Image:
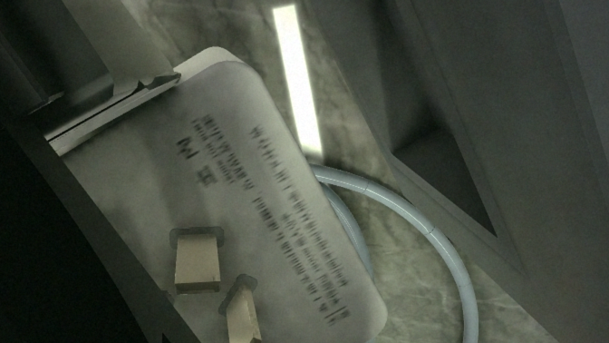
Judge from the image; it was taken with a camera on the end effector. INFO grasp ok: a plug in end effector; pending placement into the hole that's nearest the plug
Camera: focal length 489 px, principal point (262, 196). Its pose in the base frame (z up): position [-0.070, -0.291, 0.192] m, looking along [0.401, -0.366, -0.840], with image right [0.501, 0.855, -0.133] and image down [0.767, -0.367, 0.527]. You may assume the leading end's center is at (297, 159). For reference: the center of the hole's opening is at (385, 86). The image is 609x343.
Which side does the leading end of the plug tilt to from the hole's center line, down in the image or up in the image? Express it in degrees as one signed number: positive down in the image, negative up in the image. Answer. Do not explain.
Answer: 1

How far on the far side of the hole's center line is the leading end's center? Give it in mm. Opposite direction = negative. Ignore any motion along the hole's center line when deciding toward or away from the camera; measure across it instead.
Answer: -7.3

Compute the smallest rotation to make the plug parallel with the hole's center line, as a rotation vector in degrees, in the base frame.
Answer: [2, 0, 1]

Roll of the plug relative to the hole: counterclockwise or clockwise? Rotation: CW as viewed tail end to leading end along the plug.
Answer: Counterclockwise

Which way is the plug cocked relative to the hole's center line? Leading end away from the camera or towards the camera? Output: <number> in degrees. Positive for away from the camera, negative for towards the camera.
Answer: 2

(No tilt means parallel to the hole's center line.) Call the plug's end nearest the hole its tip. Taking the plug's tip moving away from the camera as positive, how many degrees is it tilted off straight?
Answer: 2°

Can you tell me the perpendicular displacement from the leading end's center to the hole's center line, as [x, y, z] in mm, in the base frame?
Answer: [-1.1, -2.5, -7.9]

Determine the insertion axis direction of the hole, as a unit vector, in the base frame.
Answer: [0.00, 0.95, -0.31]

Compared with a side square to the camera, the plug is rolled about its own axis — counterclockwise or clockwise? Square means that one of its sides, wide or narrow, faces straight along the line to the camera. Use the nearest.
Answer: Clockwise

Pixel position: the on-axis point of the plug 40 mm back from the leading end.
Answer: (147, 247)

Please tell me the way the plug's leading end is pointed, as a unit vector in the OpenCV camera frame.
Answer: [0.86, -0.50, -0.05]

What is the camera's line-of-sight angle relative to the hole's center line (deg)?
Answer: 77°

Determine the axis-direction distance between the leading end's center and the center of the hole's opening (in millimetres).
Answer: 26.8 mm

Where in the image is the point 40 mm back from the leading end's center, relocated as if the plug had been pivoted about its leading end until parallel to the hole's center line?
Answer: (151, 248)

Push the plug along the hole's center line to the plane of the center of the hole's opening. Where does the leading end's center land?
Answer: (401, 97)
